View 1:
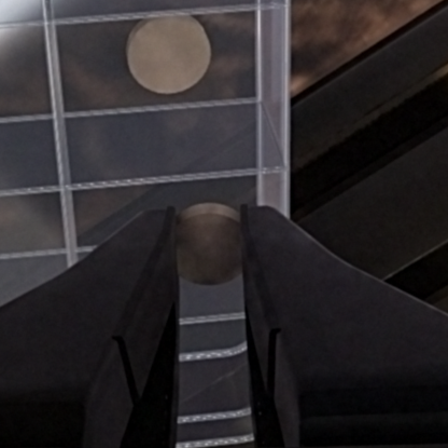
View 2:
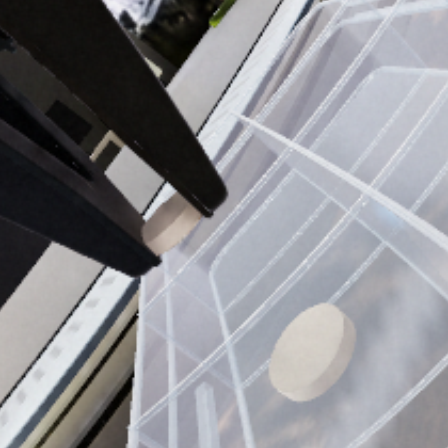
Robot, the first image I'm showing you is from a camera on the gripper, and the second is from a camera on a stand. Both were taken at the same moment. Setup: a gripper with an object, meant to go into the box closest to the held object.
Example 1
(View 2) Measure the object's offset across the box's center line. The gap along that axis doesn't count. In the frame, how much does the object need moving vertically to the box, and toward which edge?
4.8 mm, toward the top edge
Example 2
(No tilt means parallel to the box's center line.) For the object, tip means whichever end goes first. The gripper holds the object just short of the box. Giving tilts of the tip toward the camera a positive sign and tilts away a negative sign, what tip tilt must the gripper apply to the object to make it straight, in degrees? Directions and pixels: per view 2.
+1.9°
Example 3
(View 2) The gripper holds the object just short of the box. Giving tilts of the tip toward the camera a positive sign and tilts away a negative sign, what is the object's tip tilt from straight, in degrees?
-1.9°
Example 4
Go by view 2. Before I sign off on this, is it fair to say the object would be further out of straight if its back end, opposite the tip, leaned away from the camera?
No
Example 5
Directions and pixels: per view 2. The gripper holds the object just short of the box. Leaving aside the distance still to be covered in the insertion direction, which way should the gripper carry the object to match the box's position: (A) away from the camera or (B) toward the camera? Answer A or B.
A
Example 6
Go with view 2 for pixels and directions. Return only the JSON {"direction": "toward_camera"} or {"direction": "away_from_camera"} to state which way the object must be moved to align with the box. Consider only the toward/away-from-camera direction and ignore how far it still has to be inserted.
{"direction": "away_from_camera"}
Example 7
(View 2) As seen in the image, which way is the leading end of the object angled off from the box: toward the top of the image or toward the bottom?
bottom
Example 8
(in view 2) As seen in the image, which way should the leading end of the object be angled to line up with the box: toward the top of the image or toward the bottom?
top
